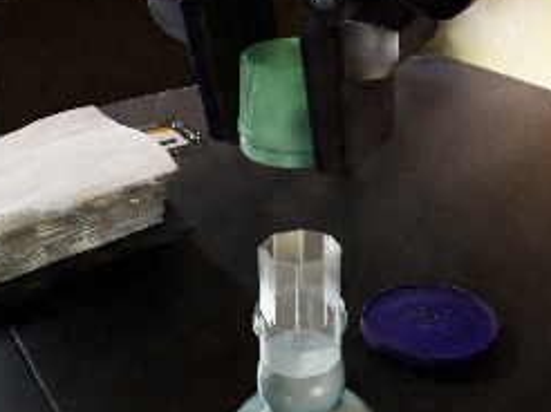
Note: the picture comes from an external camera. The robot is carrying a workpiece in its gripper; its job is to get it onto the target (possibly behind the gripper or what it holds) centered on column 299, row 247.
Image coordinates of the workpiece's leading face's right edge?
x=349, y=144

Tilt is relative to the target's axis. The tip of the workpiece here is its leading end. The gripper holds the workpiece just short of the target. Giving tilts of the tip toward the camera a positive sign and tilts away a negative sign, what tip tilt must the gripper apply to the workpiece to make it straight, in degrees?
+5.9°

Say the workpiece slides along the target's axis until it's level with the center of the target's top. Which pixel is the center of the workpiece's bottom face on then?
x=294, y=249

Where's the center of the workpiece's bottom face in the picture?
x=295, y=144

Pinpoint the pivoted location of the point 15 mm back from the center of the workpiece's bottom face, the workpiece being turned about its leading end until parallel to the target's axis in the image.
x=297, y=81

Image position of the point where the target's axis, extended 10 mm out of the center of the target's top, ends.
x=299, y=211
